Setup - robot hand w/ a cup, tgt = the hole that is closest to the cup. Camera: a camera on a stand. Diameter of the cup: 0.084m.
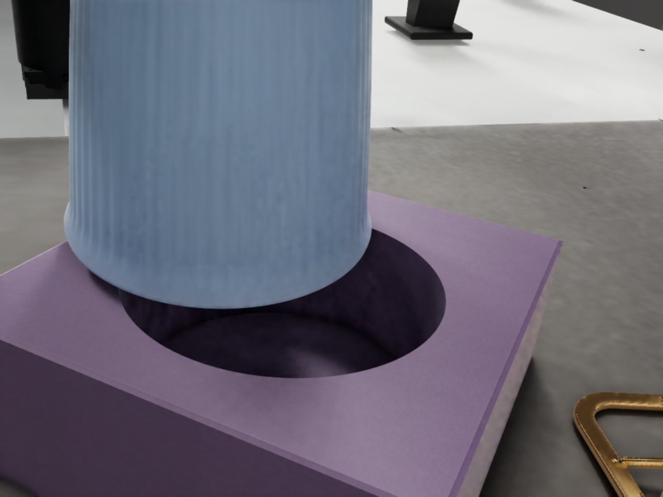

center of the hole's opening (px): [285, 277]
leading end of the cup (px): [222, 216]
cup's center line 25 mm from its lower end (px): [224, 135]
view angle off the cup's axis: 58.1°
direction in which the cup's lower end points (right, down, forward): [-0.10, 0.83, 0.56]
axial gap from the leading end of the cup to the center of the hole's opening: 8 mm
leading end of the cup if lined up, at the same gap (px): [287, 250]
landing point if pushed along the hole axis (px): [221, 241]
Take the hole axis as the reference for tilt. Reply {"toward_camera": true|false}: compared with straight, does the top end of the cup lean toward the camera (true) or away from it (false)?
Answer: {"toward_camera": true}
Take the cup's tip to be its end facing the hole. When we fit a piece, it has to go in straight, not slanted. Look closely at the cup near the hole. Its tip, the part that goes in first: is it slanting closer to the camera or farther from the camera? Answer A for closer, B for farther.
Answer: B
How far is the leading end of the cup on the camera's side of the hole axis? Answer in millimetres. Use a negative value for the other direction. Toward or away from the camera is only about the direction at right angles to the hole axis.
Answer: -19
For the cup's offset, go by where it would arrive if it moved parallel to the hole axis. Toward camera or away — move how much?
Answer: 19 mm toward the camera.
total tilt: 6.4°
